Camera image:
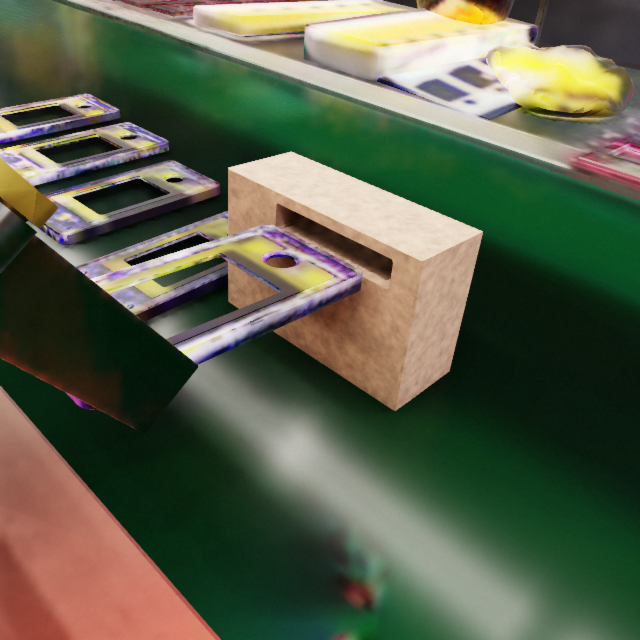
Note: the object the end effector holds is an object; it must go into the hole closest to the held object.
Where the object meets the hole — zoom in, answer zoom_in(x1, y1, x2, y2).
zoom_in(130, 50, 520, 440)
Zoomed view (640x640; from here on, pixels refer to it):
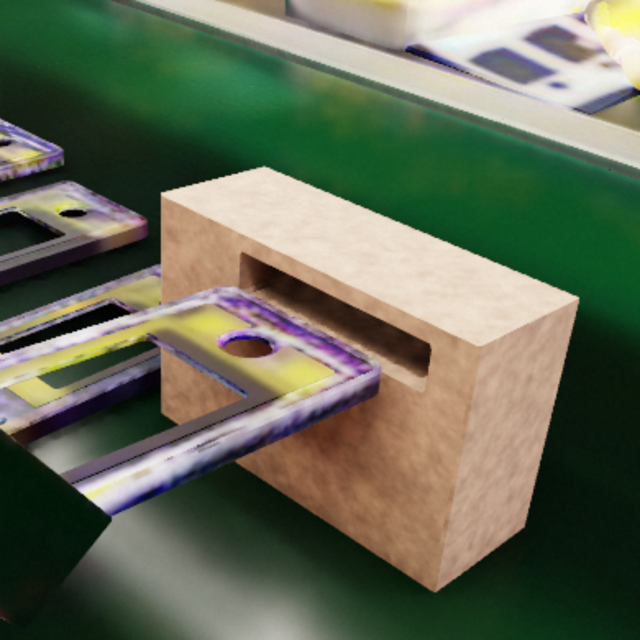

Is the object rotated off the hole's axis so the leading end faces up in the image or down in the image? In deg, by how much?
1 degree down

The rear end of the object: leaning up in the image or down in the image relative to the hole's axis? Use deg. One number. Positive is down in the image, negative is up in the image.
-1

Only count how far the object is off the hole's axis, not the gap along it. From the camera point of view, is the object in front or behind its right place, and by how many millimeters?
Behind, 7.1 mm

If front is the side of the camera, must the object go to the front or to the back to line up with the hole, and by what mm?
To the front, 7.1 mm.

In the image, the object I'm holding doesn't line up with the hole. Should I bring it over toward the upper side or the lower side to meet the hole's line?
upper

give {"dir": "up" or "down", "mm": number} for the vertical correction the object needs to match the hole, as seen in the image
{"dir": "up", "mm": 1.3}

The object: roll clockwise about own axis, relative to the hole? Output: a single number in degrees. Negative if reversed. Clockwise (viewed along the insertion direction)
-1

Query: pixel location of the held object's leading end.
[304, 333]

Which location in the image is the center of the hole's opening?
[327, 318]

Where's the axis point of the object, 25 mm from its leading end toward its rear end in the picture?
[220, 365]

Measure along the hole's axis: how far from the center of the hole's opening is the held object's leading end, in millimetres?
1.6 mm

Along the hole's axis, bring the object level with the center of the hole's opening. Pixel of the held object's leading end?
[310, 331]

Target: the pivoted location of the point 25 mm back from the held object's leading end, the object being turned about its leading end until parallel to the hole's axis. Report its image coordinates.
[222, 367]
